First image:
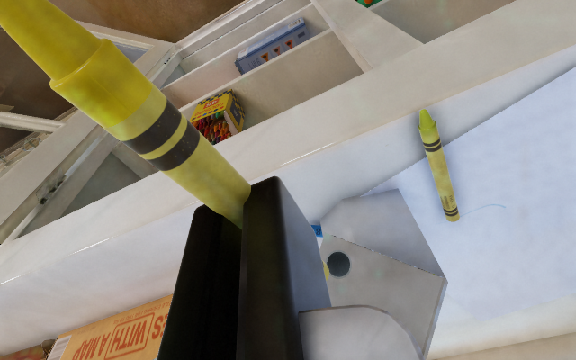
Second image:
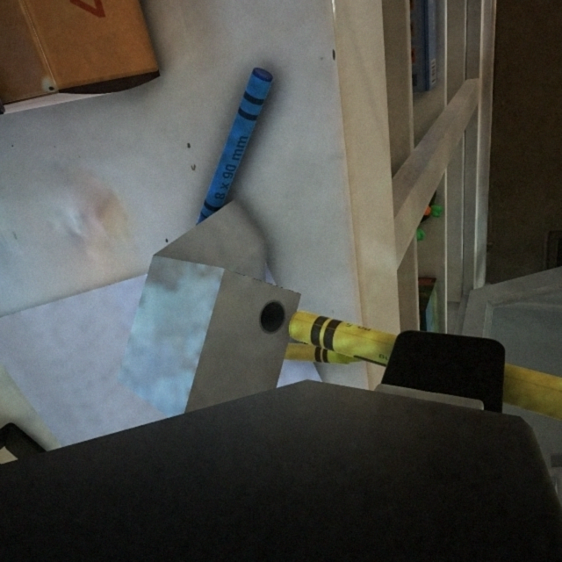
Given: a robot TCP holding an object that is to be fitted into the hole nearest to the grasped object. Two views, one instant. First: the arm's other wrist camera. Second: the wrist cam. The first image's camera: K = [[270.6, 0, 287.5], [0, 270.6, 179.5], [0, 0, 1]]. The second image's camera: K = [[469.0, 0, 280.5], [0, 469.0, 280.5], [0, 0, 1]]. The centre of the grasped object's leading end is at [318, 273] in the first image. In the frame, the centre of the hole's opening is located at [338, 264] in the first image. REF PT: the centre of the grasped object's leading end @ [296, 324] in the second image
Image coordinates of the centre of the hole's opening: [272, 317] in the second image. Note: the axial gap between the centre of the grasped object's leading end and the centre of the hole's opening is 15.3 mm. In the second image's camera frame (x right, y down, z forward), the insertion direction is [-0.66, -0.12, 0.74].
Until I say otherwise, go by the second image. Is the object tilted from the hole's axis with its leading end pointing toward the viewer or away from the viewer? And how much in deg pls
Toward, 13.3°
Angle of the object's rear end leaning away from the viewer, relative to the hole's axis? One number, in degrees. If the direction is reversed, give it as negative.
+13.3
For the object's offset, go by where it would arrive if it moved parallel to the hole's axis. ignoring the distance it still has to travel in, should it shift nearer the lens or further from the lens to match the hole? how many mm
further from the lens, 4.4 mm
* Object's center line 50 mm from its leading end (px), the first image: [238, 202]
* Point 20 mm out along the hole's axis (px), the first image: [316, 259]
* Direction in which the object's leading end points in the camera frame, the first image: [0.40, 0.53, 0.75]
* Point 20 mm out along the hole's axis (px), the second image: [319, 330]
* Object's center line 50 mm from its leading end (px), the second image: [488, 378]
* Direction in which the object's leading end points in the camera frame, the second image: [-0.80, -0.18, 0.57]
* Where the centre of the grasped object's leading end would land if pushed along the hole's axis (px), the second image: [261, 314]
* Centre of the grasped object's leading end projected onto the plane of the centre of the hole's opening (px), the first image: [334, 275]
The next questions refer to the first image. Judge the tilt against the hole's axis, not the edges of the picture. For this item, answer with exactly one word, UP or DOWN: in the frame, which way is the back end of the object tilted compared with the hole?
UP
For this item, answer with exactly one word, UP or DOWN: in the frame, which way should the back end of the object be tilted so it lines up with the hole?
DOWN
